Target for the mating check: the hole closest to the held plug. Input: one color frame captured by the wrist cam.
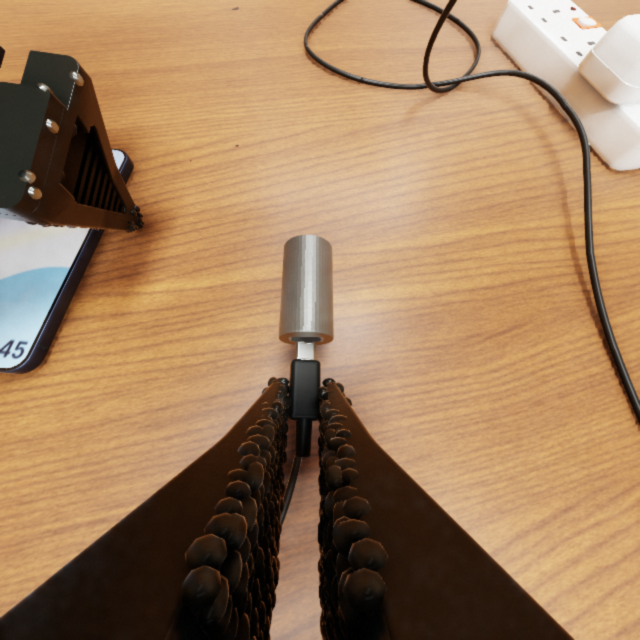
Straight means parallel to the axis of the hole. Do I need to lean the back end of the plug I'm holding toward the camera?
No.
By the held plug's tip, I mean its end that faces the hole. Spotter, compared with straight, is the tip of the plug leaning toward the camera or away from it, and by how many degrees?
Away from the camera, 5°
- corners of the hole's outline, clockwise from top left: [289, 336], [321, 337], [321, 341], [291, 341]
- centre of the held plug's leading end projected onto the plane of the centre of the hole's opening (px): [305, 340]
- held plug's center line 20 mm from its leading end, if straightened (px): [304, 394]
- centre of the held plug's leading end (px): [305, 341]
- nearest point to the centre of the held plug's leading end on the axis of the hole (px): [306, 340]
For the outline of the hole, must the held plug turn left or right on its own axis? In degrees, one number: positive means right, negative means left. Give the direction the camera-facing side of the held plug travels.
-12
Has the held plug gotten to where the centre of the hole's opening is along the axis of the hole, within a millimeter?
yes
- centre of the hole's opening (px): [306, 339]
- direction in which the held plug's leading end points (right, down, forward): [0.00, -0.91, 0.41]
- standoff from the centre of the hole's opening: 1 mm
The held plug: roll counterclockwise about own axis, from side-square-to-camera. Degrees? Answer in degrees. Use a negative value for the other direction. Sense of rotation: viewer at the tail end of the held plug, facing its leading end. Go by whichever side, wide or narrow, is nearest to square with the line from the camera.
-10
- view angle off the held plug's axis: 71 degrees
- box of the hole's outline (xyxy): [289, 336, 321, 341]
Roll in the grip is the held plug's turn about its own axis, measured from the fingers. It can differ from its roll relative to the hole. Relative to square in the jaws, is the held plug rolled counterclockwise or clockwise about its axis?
clockwise
